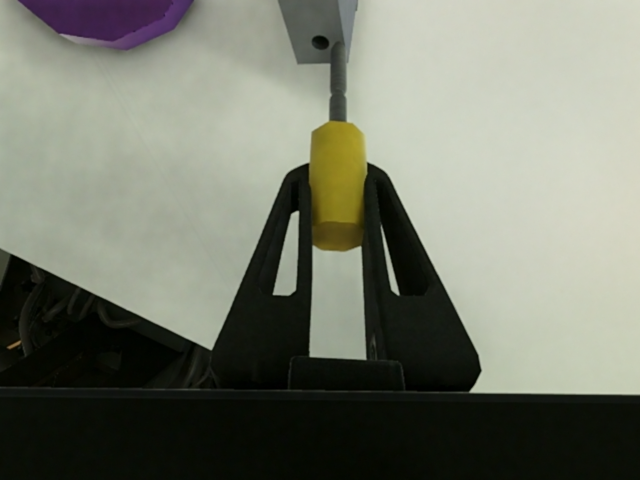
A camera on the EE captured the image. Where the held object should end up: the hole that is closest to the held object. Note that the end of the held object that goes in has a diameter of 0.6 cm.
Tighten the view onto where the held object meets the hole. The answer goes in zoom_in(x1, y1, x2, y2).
zoom_in(270, 0, 400, 130)
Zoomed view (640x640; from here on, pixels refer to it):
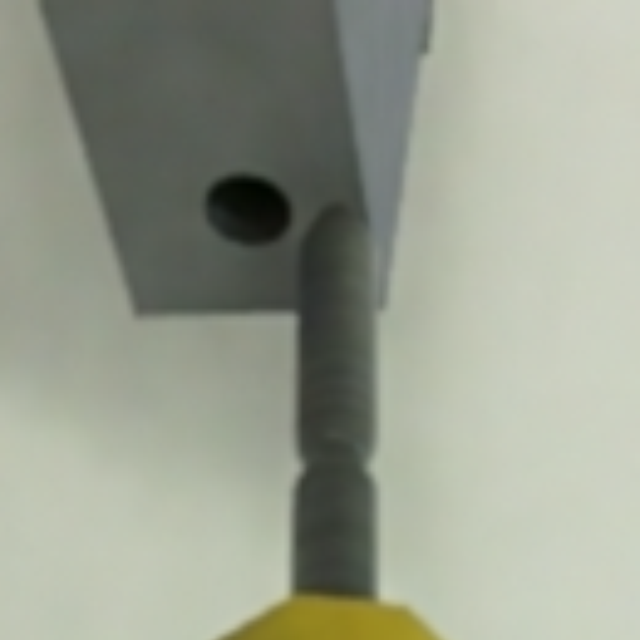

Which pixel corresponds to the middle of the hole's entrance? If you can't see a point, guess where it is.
(247, 210)

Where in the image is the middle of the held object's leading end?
(337, 221)

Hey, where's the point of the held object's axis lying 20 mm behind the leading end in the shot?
(335, 400)

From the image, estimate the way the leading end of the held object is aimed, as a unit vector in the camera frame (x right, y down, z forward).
[0.03, -0.88, 0.48]

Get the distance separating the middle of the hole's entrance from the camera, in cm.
17.2 cm

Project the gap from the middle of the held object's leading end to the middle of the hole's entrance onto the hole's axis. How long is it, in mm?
2.9 mm

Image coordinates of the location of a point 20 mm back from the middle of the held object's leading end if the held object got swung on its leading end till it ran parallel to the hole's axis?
(305, 434)

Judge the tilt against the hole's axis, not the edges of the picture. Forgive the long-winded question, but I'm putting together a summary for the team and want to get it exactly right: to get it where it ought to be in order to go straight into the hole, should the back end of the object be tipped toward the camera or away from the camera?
Away

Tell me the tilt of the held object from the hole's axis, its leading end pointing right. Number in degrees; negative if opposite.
-5

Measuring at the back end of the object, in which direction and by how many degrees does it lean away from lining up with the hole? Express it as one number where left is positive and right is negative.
-5°

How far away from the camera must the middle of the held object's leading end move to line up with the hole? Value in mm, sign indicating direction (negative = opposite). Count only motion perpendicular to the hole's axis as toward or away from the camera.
+3.5

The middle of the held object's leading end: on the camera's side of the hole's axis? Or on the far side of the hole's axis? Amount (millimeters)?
3.5 mm to the camera's side

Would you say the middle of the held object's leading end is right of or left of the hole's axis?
Right
